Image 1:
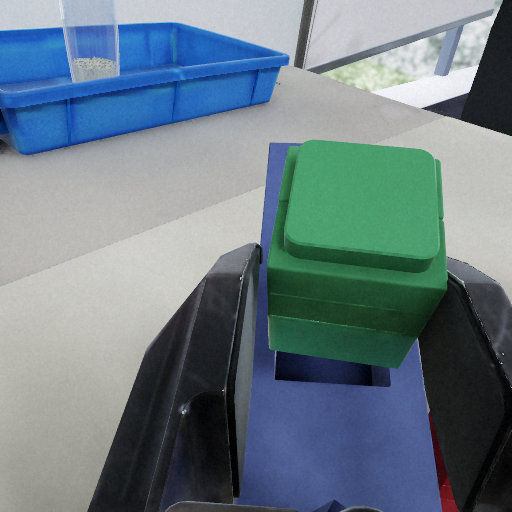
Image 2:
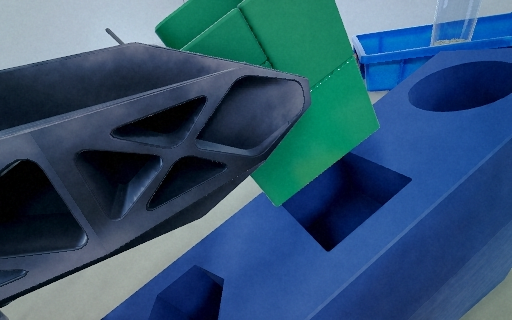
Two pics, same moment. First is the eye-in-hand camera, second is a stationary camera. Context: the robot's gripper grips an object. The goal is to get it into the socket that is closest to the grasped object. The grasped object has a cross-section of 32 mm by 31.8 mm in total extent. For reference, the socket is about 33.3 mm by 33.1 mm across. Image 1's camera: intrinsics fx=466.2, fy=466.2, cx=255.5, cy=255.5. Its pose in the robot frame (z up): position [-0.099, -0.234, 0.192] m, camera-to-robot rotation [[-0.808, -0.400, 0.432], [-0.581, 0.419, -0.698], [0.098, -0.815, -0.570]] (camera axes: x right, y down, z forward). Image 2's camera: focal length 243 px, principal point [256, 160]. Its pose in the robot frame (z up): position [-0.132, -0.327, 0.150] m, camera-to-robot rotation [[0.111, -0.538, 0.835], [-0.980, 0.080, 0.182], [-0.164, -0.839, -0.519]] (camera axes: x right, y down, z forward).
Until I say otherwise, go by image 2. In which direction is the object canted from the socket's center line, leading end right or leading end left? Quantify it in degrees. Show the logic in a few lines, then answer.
Leading end at [298, 145]
30 mm back along its center line: [241, 52]
If it were straight, that would be at [248, 47]
The difference has a component of 7.9 px left
At about 4.36 px/mm, that's 7.9 / 4.36 = 1.8 mm
Its tail end leans asin(1.8 / 30) = 3° that way, so its leading end points right
Answer: Right, 3°
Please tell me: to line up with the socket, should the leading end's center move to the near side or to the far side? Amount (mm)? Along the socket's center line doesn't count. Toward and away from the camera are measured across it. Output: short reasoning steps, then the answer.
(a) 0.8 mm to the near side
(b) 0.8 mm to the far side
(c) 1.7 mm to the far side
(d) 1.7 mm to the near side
Image 2: leading end at [298, 145], socket at [333, 189]
Image 1: leading end at [337, 302], socket at [330, 331]
Let g be the gap along the axis, d the offset away from image 2's camera, and s the offset to the right in image 2
s ≈ -3.5 mm
In image 2 it looks 15.5 mm out along the axis: 0.72 g + 0.7 d + 0.02 s = 15.5
In image 1 it looks 0.2 mm across the axis (right is positive): -0.98 d + 0.18 s = 0.2
Solving: g = 22.4 mm, d = -0.8 mm
Answer: b
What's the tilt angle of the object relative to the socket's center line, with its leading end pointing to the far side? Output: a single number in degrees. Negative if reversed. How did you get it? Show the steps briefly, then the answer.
If it were straight, the object would be seen about 58° from end-on
It's seen about 57° from end-on
Its tail end leans 58 - 57 = 1° to the near side, so its leading end points to the far side
Answer: +1
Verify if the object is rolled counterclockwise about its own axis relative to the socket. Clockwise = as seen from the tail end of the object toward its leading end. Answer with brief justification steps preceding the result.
Across its leading end, its midline runs from [255, 178] to [340, 112]
Matched to the socket, that would run from [257, 180] to [337, 111]
So it's rolled about 5° clockwise
Answer: No
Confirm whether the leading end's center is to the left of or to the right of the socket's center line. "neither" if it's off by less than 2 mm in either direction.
Left
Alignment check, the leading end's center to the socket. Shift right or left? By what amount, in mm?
Right, 3.5 mm
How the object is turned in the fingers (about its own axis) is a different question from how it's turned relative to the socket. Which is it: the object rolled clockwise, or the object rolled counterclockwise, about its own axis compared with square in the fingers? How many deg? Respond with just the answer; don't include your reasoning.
Clockwise, 6°
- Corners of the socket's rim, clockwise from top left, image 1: [278, 283], [381, 288], [391, 387], [273, 379]
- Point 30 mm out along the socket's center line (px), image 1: [342, 275]
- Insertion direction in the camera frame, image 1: [0.03, 0.60, 0.80]
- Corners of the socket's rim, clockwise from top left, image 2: [273, 196], [336, 146], [413, 179], [328, 253]
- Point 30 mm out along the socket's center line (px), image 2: [299, 118]
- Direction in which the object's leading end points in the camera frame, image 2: [0.53, 0.69, 0.50]
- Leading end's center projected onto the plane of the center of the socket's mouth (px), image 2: [324, 195]
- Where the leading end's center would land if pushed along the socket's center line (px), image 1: [329, 342]
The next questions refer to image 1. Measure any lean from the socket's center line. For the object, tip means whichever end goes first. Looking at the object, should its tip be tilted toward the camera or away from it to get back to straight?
toward
